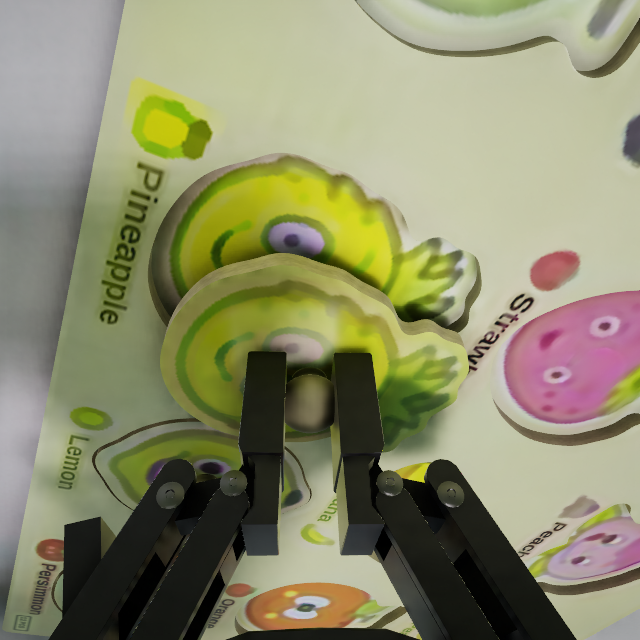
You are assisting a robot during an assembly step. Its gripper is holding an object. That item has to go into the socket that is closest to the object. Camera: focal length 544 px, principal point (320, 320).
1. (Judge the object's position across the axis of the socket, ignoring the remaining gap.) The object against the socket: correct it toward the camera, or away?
toward the camera

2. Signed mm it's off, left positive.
1.1 mm

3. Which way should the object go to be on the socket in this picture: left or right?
right

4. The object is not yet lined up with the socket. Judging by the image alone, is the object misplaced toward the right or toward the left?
Toward the left
